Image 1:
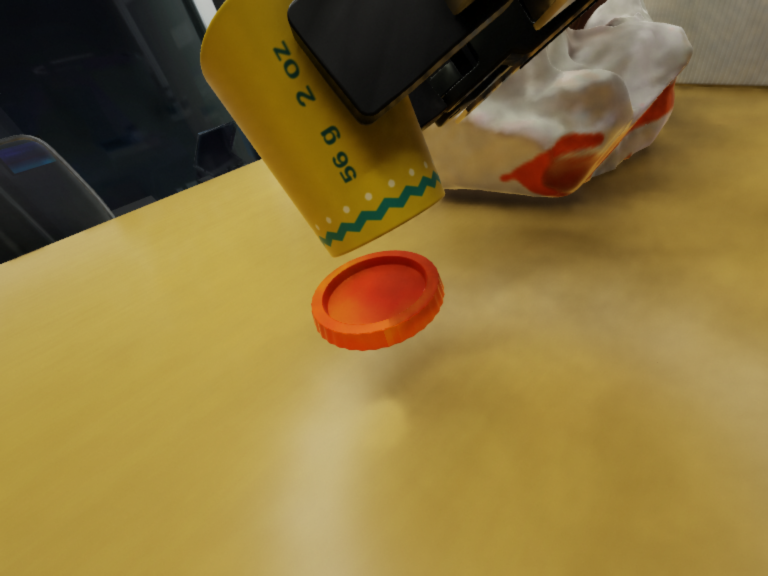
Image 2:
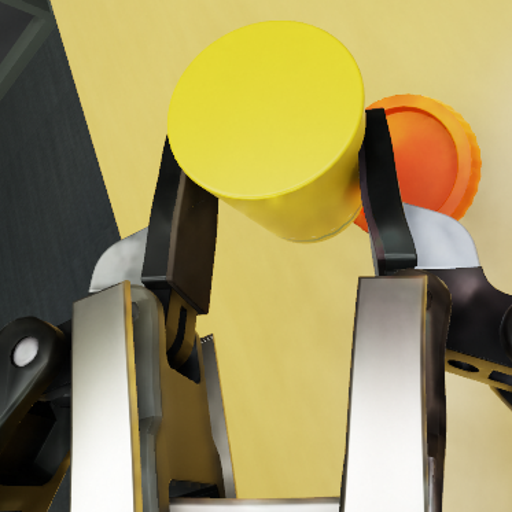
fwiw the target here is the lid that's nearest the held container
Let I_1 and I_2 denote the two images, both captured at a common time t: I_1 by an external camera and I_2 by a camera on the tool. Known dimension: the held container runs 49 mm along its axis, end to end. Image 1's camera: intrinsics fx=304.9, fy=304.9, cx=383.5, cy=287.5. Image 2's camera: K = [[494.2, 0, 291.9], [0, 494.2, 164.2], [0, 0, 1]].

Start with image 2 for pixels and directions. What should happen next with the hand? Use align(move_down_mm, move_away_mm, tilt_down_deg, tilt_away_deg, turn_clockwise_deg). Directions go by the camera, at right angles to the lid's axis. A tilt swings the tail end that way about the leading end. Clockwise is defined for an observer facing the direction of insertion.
align(-13.8, -11.4, 19, 17, 0)
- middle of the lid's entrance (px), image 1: (373,285)
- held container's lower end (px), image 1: (387,226)
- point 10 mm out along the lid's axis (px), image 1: (366,263)
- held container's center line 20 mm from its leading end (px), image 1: (350,156)
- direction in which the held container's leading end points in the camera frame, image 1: [0.48, 0.84, 0.24]
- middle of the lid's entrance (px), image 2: (396,165)
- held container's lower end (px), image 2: (308,186)
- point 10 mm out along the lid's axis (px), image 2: (382,160)
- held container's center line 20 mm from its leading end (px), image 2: (293,159)
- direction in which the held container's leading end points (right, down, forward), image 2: [0.23, 0.39, 0.89]
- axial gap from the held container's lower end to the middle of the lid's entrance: 28.1 mm
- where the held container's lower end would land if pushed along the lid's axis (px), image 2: (354,196)
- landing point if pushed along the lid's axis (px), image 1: (407,303)
